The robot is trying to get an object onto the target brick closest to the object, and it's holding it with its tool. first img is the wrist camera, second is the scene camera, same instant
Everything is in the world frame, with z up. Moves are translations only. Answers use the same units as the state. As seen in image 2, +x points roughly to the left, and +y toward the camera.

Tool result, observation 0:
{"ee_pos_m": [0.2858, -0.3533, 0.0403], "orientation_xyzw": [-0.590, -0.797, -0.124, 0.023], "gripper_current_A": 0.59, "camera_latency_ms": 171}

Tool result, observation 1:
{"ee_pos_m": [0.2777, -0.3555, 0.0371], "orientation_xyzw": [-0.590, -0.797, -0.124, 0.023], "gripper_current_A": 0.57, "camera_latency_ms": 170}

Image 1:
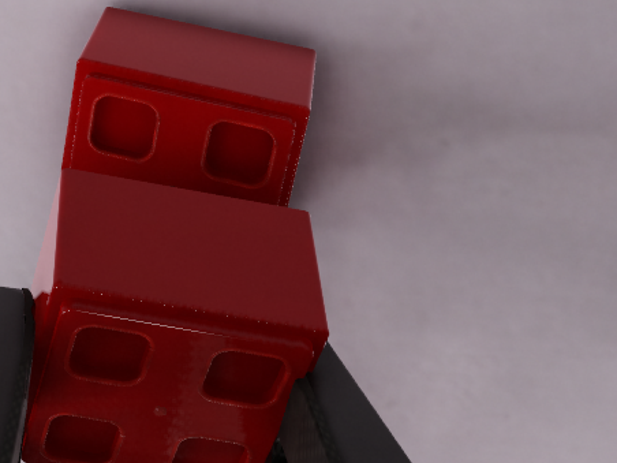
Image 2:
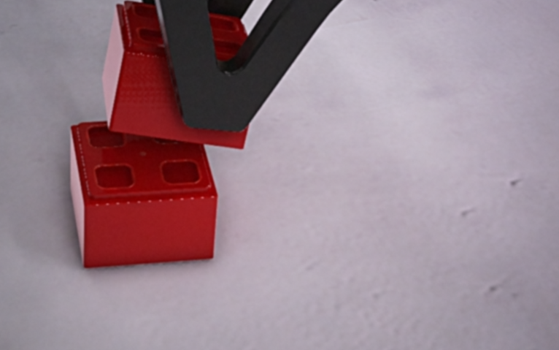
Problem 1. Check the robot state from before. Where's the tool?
[0.2777, -0.3555, 0.0371]

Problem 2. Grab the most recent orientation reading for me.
[-0.590, -0.797, -0.124, 0.023]

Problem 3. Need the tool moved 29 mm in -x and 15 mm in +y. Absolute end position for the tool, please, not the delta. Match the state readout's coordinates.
[0.2487, -0.3405, 0.0371]
